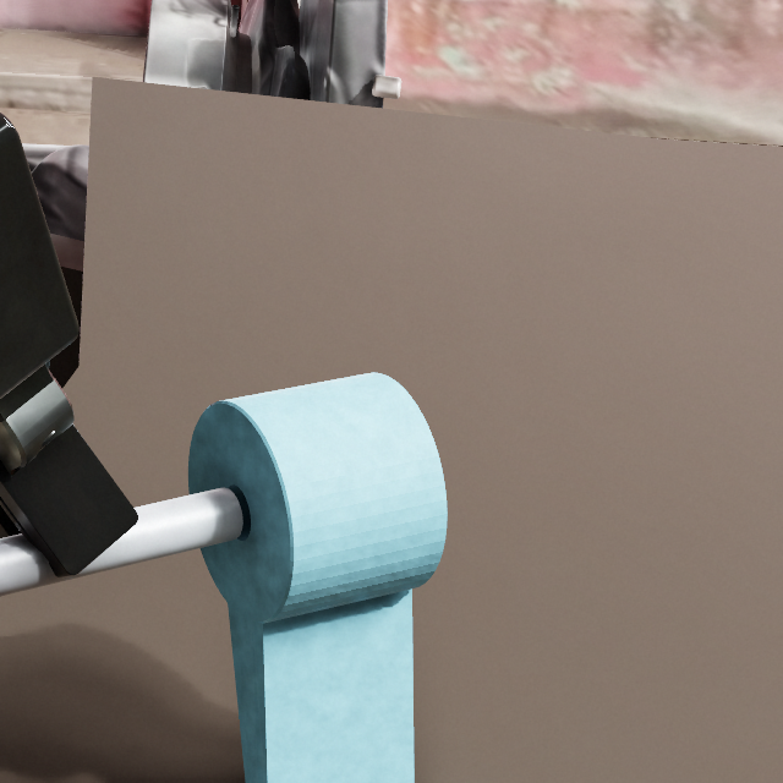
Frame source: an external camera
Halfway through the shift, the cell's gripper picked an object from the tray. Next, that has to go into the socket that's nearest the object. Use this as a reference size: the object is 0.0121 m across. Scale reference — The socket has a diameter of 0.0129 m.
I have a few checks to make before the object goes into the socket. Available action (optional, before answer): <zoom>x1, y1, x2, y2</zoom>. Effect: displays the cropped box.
<zoom>50, 400, 310, 660</zoom>
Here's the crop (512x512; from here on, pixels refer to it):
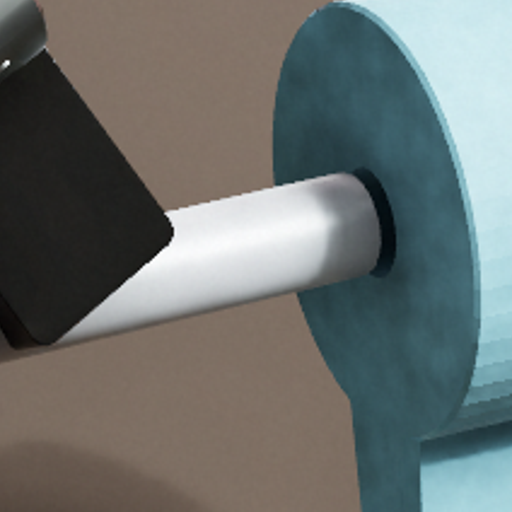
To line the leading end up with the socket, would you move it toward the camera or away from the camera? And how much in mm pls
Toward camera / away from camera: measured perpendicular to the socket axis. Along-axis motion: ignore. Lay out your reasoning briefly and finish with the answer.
Leading end at x=354, y=223, socket at x=370, y=222
Gap along the axis ≈ 2.1 mm
Pushed straight in, it lands at x=371, y=219
Its miss has a component of 1.4 px toward the camera
Scale that way ≈ 3.68 px/mm
Offset = 1.4 / 3.68 = 0.4 mm
=> away, 0.4 mm
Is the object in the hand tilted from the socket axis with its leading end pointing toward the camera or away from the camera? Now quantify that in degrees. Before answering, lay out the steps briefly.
If it were straight, the object would be seen about 65° from end-on
It's seen about 61° from end-on
Its back end leans 65 - 61 = 4° toward the camera, so its leading end points away from the camera
=> away, 4 degrees
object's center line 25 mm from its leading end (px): x=164, y=268
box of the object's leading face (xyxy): [326, 171, 382, 275]
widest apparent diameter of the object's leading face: 106 px
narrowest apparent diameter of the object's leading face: 51 px
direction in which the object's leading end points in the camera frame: [0.82, -0.18, 0.54]
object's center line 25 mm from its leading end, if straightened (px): x=156, y=264
